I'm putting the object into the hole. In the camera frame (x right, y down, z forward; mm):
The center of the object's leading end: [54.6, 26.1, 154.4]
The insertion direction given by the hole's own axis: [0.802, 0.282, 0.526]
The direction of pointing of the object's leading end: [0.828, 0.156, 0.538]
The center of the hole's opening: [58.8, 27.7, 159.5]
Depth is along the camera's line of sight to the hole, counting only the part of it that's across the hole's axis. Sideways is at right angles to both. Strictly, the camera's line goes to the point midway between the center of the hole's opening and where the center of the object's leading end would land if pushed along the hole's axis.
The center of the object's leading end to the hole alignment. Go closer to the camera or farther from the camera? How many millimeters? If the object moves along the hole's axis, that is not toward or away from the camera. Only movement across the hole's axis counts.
2.0 mm farther
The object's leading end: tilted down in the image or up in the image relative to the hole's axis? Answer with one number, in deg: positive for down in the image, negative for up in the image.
-7
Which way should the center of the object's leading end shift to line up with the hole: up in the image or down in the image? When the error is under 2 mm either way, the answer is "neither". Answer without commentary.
neither
